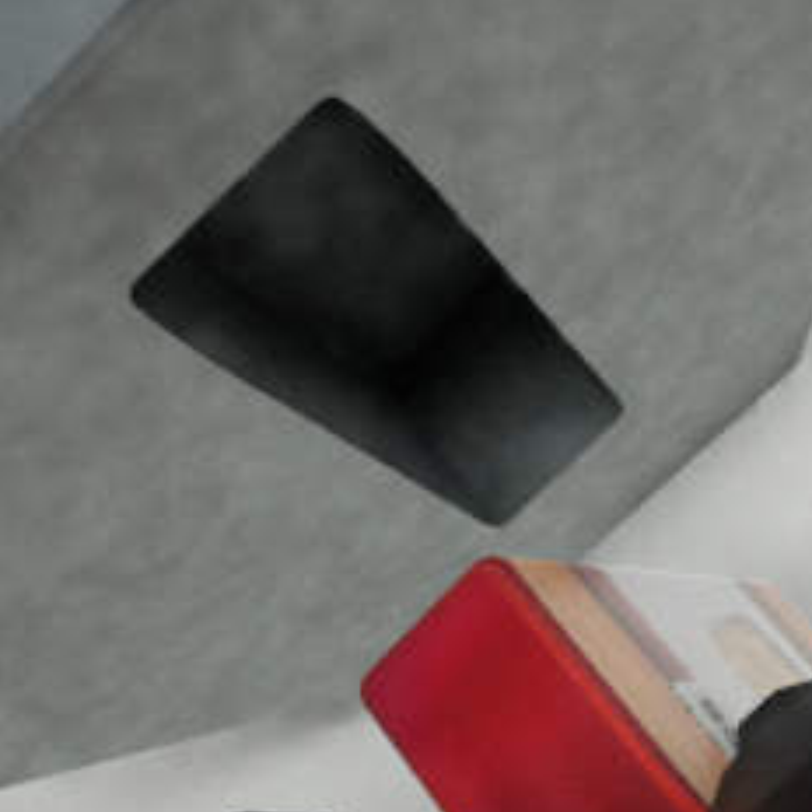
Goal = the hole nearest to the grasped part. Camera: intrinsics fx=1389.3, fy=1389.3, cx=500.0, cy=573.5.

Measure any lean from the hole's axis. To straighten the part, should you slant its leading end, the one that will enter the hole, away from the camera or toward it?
away

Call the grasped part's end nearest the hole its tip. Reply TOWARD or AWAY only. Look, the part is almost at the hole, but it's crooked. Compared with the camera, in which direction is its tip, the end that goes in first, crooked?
TOWARD

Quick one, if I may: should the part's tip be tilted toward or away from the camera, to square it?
Away

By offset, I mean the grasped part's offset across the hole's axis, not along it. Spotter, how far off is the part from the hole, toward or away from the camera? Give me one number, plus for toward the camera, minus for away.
-15 mm

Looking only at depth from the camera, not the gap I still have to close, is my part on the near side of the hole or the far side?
It's on the far side.
